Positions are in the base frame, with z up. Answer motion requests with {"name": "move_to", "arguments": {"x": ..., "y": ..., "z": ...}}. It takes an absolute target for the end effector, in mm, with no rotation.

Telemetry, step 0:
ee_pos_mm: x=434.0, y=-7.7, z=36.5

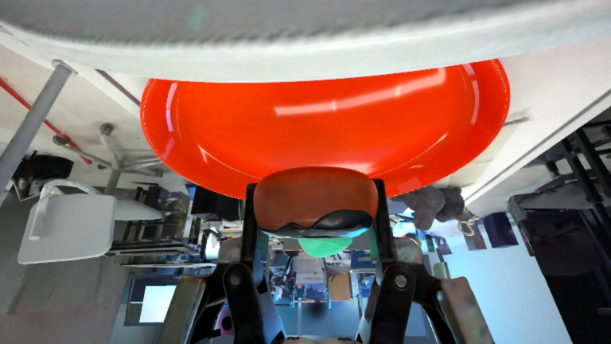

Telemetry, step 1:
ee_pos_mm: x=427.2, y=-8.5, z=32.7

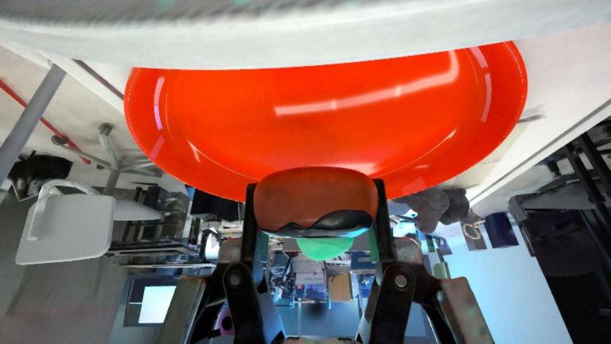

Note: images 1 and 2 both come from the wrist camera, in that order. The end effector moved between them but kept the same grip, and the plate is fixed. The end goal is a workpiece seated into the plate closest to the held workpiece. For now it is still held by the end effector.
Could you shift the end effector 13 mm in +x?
{"name": "move_to", "arguments": {"x": 440.2, "y": -8.5, "z": 32.7}}
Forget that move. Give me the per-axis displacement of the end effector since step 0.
x=-6.8, y=-0.8, z=-3.8
